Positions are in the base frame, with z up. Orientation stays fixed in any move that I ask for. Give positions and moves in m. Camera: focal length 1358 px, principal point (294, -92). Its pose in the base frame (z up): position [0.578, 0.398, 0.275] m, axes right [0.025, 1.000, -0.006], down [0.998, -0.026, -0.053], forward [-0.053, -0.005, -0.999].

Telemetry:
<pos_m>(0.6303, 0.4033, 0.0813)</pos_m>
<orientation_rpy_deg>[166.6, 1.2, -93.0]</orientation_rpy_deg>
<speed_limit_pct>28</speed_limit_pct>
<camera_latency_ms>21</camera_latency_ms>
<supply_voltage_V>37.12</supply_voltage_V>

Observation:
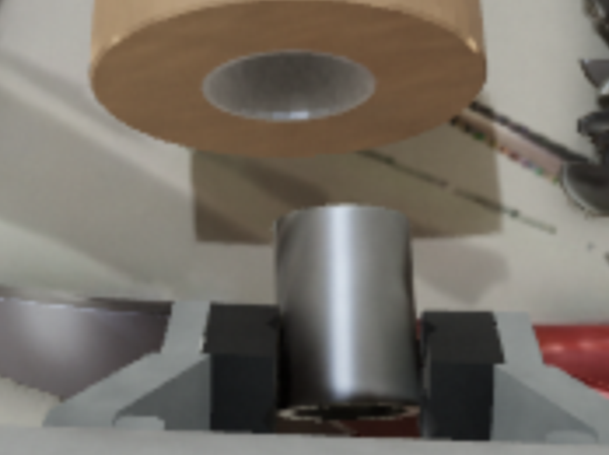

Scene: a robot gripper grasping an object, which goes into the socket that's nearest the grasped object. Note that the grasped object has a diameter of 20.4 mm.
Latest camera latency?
21 ms
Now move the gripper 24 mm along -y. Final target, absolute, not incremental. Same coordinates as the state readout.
(0.6303, 0.3793, 0.0813)
